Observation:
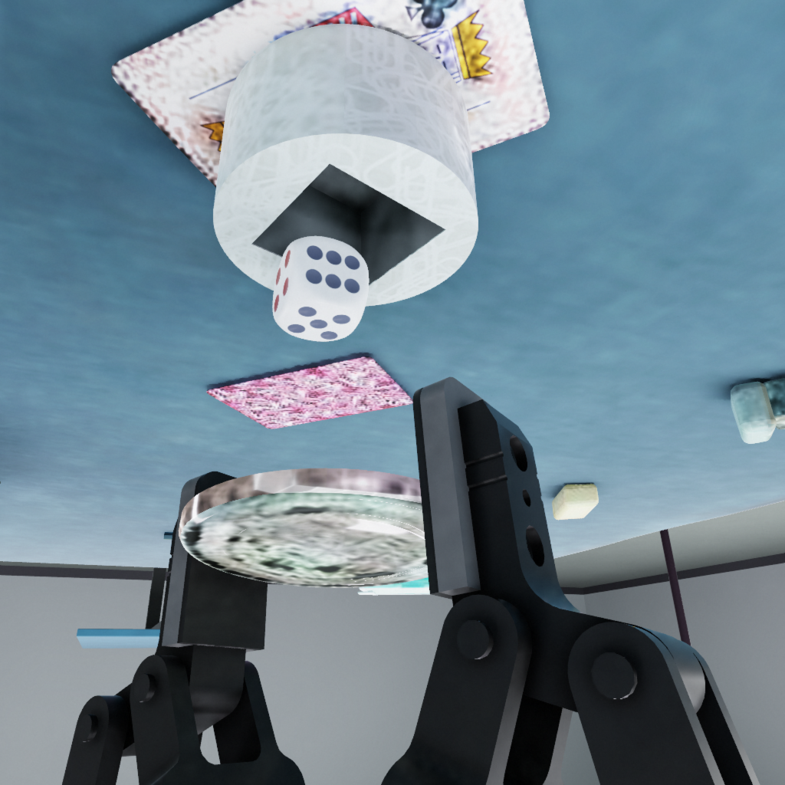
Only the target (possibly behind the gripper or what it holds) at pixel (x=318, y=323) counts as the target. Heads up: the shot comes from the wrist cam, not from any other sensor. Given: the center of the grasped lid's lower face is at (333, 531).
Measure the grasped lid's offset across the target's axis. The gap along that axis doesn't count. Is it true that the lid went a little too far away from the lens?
Yes
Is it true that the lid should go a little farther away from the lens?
No
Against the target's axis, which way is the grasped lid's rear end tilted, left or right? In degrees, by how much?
1 degree left
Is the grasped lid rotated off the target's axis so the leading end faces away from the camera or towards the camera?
Away
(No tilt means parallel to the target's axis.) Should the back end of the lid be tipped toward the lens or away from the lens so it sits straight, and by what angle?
Away from the lens, 8°
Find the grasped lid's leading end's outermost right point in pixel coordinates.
(477, 534)
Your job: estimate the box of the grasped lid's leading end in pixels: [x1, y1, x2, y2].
[181, 468, 480, 572]
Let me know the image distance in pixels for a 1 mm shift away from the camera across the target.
2.3
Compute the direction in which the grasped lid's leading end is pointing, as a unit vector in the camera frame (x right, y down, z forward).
[-0.01, -0.84, 0.53]
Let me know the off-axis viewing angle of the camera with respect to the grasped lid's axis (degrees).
70
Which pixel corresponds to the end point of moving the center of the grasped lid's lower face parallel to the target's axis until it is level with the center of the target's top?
(337, 345)
